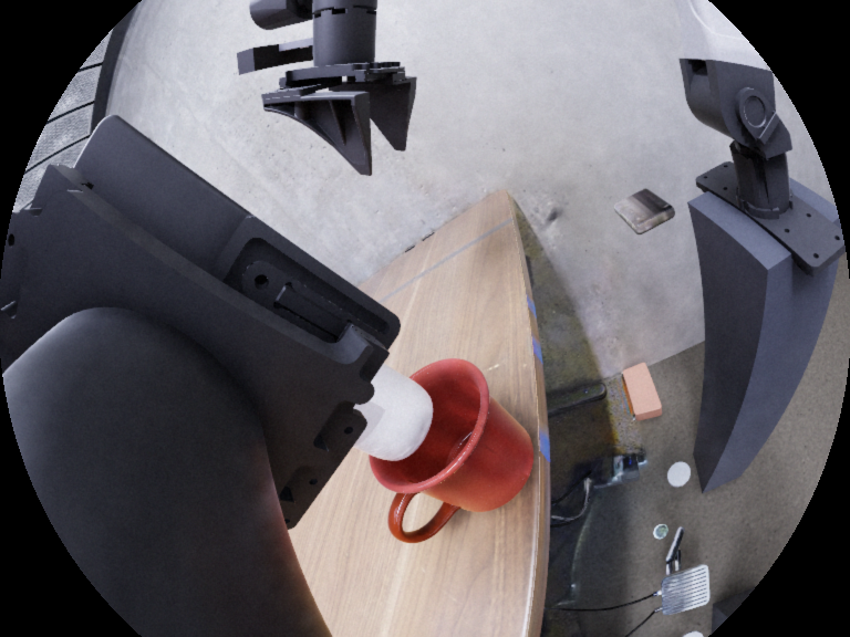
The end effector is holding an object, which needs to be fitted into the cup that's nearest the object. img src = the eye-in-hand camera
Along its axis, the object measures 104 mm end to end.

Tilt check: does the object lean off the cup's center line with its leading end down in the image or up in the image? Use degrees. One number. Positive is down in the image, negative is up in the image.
-7
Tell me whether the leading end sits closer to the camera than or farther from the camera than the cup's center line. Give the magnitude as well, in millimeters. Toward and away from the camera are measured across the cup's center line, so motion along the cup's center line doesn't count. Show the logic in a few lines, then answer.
Leading end at (410, 427), cup at (419, 419)
Gap along the axis ≈ 3.8 mm
Pushed straight in, it lands at (415, 430)
Its miss has a component of 2.7 px closer to the camera
Scale that way ≈ 1.0 px/mm
Offset = 2.7 / 1.0 = 2.7 mm
Answer: Closer, 2.7 mm
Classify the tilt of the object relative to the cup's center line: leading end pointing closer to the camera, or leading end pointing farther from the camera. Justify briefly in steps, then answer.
If it were straight, the object would be seen about 54° from end-on
It's seen about 59° from end-on
Its tail end leans 59 - 54 = 5° farther from the camera, so its leading end points closer to the camera
Answer: Closer
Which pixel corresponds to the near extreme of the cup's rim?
(464, 446)
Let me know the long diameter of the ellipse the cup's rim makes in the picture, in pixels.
140 px
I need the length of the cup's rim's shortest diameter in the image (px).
87 px
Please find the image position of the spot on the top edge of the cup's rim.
(458, 362)
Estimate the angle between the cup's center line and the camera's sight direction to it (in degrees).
53°
